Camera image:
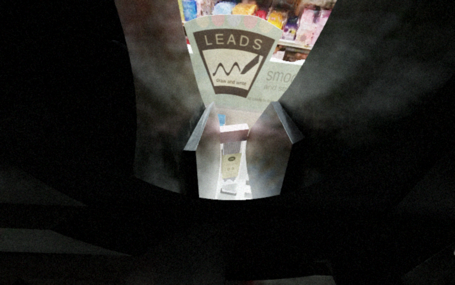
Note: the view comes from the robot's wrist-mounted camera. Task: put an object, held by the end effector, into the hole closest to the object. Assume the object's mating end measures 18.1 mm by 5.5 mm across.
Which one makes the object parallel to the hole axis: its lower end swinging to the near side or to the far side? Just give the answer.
far side

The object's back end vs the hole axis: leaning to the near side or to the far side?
far side

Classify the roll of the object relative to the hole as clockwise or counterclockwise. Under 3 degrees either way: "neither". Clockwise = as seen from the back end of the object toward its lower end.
counterclockwise

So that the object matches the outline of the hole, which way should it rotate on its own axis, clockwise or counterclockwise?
clockwise

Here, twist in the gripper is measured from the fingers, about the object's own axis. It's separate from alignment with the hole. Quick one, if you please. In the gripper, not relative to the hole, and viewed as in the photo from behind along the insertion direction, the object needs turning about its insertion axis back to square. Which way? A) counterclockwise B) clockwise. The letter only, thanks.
B

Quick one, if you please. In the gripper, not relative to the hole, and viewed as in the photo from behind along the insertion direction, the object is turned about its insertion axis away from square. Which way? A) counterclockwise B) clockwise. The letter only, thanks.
A
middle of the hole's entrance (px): (228, 192)
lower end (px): (228, 182)
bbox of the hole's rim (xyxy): [220, 188, 236, 195]
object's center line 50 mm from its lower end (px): (231, 150)
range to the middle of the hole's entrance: 18.3 cm
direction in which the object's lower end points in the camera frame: [-0.03, 0.63, 0.78]

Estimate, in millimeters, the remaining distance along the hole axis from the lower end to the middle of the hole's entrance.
Unclear at this size: about 24 to 43 mm. A closer look would help.
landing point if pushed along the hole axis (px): (228, 191)
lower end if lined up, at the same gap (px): (229, 182)
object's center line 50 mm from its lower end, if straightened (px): (230, 154)
